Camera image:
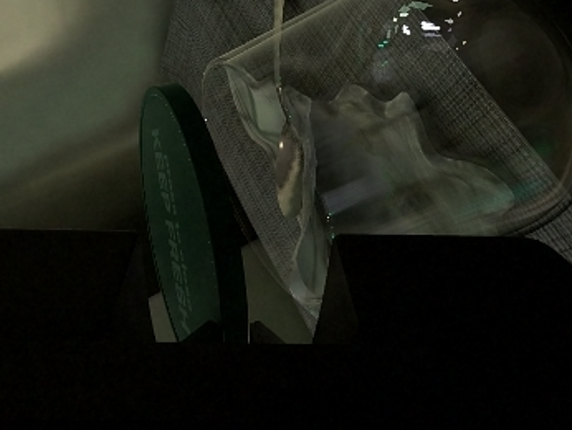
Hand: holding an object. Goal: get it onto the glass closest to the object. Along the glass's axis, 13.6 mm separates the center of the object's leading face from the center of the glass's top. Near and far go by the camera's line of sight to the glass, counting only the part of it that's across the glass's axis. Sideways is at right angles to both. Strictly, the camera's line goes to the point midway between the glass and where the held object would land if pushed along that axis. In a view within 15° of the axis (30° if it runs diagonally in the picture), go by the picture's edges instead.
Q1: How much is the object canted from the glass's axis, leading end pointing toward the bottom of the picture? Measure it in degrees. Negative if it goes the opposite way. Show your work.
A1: Leading end at [193, 222]
10 mm back along its center line: [161, 230]
If it were straight, that would be at [163, 237]
The difference has a component of 6.5 px toward the top of the picture
At about 3.45 px/mm, that's 6.5 / 3.45 = 1.9 mm
Its back end leans asin(1.9 / 10) = 11° that way, so its leading end points toward the bottom of the picture
Answer: +11
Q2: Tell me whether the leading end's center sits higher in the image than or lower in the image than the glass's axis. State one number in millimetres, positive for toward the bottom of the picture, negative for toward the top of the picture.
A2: +2.5
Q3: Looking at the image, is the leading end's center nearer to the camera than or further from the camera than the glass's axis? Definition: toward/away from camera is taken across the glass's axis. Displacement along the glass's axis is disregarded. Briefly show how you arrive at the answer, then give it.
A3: Leading end at [193, 222], glass at [257, 179]
Gap along the axis ≈ 13.6 mm
Pushed straight on, it lands at [230, 202]
Its miss has a component of 33.3 px further from the camera
Scale that way ≈ 1.06 px/mm
Offset = 33.3 / 1.06 = 31.4 mm
Answer: Further
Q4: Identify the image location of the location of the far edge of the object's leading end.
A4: [167, 233]
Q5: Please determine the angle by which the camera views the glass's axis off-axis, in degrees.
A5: 70
